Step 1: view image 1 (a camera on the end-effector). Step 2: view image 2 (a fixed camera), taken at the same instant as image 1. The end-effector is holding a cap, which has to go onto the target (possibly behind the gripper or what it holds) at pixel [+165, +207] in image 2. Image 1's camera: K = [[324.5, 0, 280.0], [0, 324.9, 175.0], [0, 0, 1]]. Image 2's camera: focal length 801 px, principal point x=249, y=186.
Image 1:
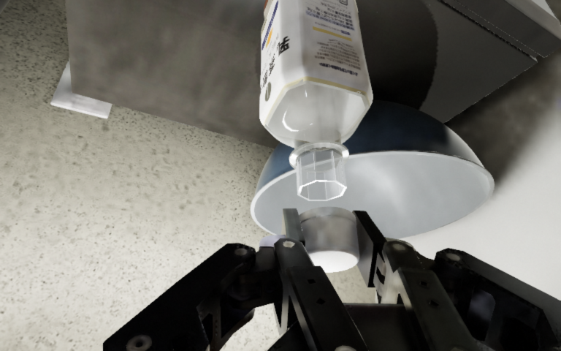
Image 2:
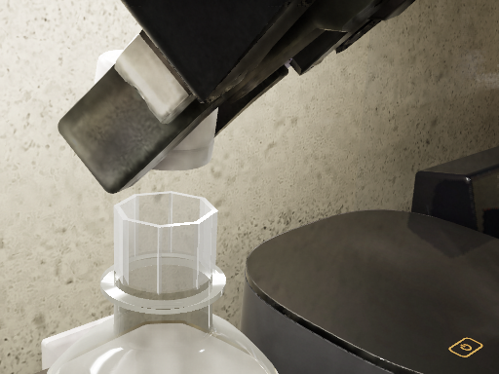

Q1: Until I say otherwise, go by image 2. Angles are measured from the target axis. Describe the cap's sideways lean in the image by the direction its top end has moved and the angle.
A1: Right, 8°

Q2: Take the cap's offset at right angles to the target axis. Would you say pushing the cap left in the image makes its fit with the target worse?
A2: Yes

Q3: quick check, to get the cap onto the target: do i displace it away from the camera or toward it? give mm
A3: toward the camera, 0.8 mm

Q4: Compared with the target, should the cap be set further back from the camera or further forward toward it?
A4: Further forward

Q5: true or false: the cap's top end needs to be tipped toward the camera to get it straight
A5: false

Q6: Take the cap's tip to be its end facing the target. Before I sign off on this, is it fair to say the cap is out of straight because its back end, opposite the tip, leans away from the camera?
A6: No

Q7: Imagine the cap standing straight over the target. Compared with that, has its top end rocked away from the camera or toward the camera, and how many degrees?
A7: Toward the camera, 3 degrees.
